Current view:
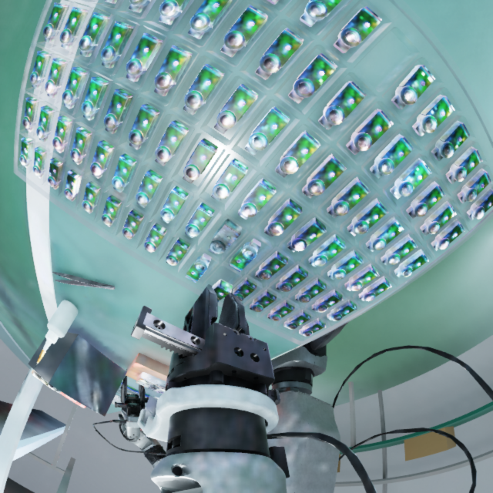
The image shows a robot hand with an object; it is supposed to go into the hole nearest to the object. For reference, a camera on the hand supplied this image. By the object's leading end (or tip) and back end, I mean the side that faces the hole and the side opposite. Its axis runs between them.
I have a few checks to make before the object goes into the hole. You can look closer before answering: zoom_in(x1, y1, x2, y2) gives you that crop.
zoom_in(170, 230, 270, 330)
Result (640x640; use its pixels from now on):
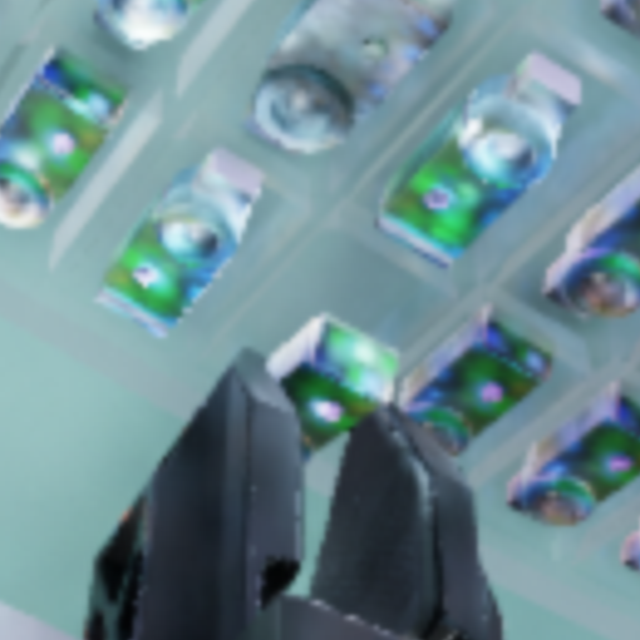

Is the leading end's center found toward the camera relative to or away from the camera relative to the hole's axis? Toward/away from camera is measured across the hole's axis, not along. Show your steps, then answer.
Leading end at [304, 380], hole at [319, 336]
Gap along the axis ≈ 11.9 mm
Pushed straight in, it lands at [322, 317]
Its miss has a component of 18.7 px toward the camera
Scale that way ≈ 4.56 px/mm
Offset = 18.7 / 4.56 = 4.1 mm
=> Toward

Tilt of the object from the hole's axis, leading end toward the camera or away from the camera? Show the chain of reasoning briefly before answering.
If it were straight, the object would be seen about 51° from end-on
It's seen about 58° from end-on
Its back end leans 58 - 51 = 7° away from the camera, so its leading end points toward the camera
=> Toward

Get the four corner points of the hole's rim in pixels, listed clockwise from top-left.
[328, 222], [459, 300], [312, 433], [192, 367]

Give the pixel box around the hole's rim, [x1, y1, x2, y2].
[192, 222, 459, 433]

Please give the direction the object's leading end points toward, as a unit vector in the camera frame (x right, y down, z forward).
[0.15, -0.71, 0.68]

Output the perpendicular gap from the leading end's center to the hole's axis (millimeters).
4.1
